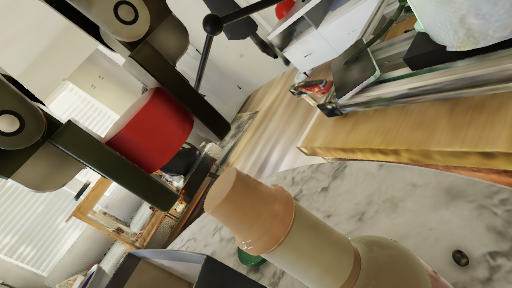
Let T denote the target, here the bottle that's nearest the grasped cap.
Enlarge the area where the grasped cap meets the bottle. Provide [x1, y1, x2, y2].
[100, 50, 260, 210]
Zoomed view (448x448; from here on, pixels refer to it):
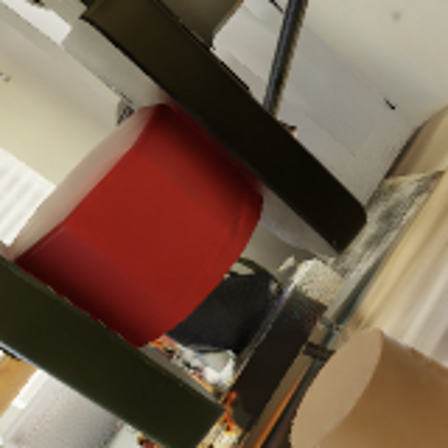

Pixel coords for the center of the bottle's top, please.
x=335, y=387

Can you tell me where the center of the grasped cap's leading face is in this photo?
x=189, y=267

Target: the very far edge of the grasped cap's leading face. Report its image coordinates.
x=167, y=251

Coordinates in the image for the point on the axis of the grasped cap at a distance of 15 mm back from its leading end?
x=81, y=179

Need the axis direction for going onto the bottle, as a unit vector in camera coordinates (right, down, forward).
[0.74, 0.59, 0.34]

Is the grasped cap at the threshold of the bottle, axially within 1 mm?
No

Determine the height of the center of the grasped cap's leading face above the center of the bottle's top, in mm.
21.9 mm

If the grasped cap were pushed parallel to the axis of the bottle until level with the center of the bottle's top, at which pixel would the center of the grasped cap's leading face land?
x=336, y=368

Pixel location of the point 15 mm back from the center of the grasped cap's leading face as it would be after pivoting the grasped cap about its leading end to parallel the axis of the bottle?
x=73, y=187

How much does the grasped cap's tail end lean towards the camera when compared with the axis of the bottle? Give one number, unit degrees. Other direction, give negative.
11

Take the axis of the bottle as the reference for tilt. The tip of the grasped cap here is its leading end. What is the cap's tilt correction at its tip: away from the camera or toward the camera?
The tip needs 11° toward the camera.

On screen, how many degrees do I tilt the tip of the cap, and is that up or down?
4°, up

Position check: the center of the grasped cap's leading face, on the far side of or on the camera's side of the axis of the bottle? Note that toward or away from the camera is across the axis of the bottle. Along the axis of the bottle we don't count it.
Far side
